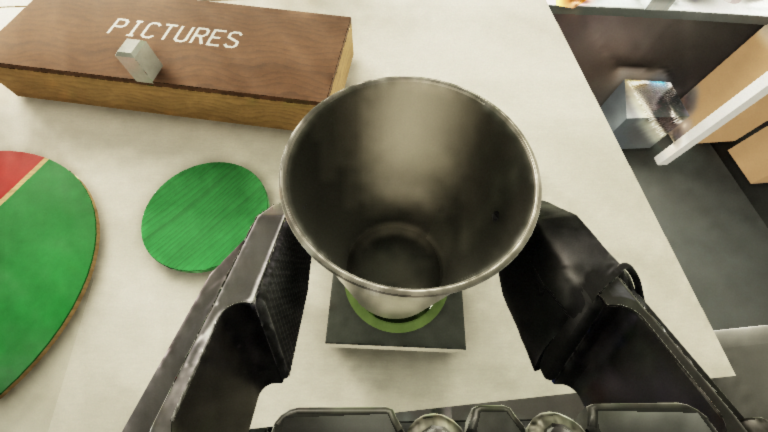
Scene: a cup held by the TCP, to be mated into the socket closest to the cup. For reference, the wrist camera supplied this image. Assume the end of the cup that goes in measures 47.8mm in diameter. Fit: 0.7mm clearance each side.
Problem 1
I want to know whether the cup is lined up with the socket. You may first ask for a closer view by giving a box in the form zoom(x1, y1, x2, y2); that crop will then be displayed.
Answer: zoom(310, 80, 610, 380)
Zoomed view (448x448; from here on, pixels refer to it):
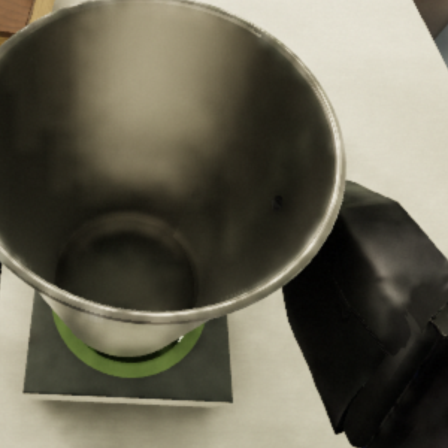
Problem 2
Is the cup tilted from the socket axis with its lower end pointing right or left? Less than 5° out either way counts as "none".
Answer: none
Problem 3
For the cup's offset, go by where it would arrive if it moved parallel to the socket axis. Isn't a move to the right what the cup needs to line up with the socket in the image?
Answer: Yes
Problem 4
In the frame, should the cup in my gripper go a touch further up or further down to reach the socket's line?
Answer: up
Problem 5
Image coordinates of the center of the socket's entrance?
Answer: (129, 294)
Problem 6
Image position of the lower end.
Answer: (126, 283)
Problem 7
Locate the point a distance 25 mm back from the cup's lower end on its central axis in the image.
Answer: (130, 255)
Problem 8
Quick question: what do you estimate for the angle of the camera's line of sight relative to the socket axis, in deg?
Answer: 15
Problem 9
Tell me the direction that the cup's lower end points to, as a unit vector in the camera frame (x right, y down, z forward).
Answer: [-0.02, 0.45, 0.89]
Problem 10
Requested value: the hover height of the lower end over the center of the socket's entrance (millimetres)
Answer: 32
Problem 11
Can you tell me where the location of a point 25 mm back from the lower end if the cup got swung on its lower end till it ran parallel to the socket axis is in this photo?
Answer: (131, 256)
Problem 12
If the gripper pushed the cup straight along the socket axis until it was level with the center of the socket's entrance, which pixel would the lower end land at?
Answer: (121, 308)
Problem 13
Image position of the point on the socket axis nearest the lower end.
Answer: (135, 268)
